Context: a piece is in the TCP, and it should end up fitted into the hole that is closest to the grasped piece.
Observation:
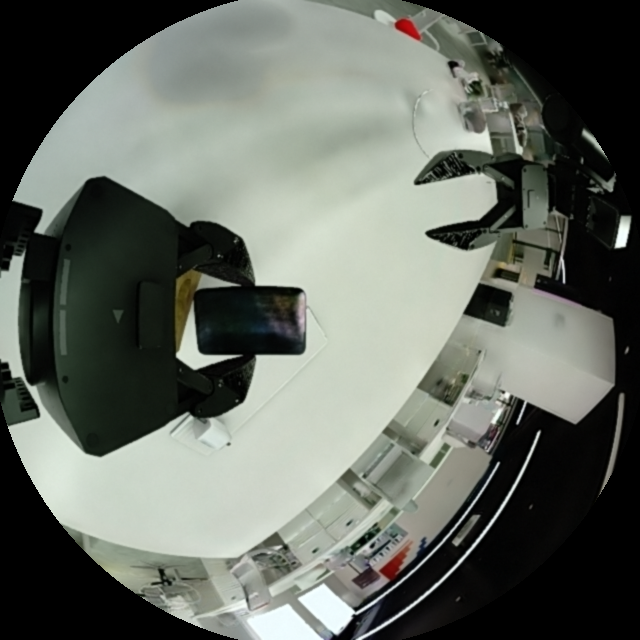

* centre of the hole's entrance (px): x=177, y=315

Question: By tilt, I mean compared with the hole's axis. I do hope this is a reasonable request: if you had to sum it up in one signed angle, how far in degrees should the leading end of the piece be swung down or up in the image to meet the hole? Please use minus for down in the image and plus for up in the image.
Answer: +19°

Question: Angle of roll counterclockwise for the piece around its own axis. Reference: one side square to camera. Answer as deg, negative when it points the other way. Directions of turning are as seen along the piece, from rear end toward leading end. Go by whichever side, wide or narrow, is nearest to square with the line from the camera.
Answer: 10
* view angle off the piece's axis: 66 degrees
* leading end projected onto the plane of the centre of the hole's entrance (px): x=182, y=315
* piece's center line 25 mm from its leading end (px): x=220, y=321

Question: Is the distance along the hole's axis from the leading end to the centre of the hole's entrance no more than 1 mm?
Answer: no
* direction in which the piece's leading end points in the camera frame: [-0.99, 0.00, -0.13]

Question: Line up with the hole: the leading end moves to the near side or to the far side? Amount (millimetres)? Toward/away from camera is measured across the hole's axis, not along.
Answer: Can't tell exactly from this view: probably between 18.0 mm to the near side and 6.0 mm to the near side. I'd look again from closer, or from another side.
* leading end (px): x=196, y=321

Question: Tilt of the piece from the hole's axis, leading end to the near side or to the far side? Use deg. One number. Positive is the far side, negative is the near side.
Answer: 12

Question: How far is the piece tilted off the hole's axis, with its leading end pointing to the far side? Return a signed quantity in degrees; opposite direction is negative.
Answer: 12
